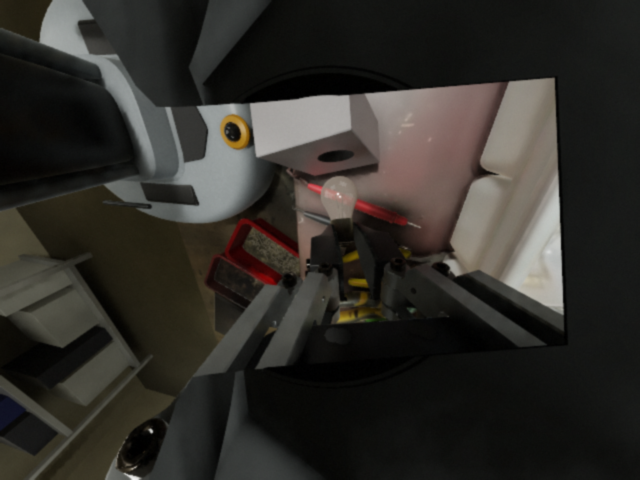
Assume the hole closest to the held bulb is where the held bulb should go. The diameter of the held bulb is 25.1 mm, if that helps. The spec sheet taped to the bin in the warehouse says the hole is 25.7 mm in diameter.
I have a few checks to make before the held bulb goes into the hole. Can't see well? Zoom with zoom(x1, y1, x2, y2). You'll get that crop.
zoom(230, 110, 410, 290)
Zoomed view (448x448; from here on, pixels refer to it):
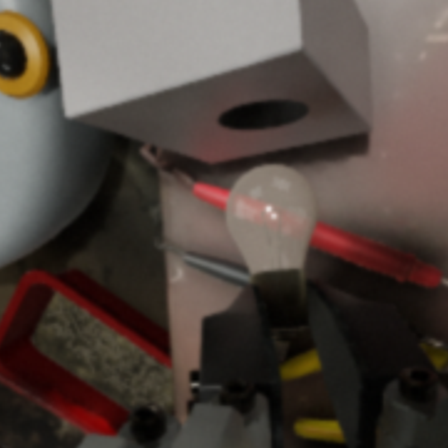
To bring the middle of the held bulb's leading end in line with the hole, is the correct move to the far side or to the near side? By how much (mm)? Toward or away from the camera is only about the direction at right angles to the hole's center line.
Unclear from this view: probably between 3.0 mm to the near side and 7.0 mm to the far side. A closer look or another angle would help.
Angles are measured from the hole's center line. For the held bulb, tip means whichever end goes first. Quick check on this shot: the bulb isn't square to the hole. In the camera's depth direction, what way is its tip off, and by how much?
Away from the camera, 8°
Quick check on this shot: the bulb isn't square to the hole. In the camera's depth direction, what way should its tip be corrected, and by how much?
Toward the camera, 8°
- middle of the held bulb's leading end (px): (267, 167)
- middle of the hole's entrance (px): (263, 116)
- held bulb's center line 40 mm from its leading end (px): (280, 312)
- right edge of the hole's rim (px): (309, 110)
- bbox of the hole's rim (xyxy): [217, 100, 309, 129]
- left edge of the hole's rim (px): (217, 121)
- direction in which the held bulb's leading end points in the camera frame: [-0.09, -1.00, 0.03]
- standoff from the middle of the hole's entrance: 15.0 mm
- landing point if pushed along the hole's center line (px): (263, 110)
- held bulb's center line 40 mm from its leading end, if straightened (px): (278, 311)
